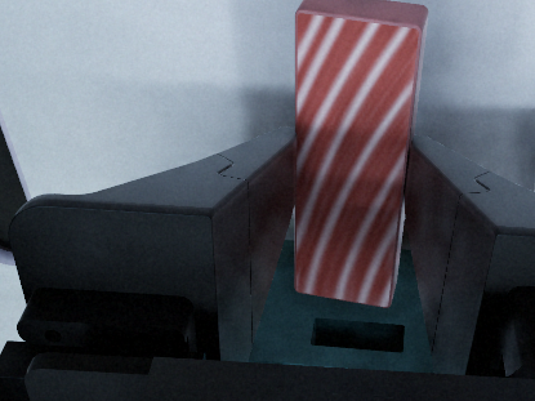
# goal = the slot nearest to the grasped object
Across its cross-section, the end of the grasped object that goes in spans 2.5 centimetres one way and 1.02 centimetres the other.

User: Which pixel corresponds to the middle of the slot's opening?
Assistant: (358, 334)
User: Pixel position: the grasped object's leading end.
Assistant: (345, 288)
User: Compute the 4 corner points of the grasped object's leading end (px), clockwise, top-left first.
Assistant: (303, 267), (396, 283), (390, 310), (293, 292)
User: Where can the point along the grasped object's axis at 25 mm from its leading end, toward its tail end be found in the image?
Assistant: (350, 211)
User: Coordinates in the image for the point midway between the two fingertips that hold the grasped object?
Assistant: (360, 146)
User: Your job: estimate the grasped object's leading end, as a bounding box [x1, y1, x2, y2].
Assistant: [293, 267, 396, 310]
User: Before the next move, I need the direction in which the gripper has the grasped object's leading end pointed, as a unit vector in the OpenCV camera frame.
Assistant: [-0.05, 0.74, 0.67]
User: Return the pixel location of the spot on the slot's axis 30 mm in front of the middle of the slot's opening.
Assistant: (362, 252)
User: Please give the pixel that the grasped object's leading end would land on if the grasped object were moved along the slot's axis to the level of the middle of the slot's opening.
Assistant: (343, 348)
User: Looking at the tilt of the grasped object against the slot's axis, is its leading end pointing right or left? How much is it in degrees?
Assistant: left, 1 degree
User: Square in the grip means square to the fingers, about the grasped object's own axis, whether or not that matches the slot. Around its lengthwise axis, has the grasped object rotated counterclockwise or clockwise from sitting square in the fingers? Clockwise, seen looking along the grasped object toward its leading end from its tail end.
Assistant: clockwise
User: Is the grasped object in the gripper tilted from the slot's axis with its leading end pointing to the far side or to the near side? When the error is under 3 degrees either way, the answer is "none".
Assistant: none
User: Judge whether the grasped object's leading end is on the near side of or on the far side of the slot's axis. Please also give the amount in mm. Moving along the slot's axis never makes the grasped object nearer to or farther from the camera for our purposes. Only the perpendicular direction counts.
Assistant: near side, 5.5 mm
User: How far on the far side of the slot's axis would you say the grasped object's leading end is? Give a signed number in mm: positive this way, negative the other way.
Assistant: -5.5
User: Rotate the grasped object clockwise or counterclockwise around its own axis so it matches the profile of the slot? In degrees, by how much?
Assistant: counterclockwise, 6 degrees
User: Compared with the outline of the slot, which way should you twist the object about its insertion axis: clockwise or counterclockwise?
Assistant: Twist it counterclockwise.
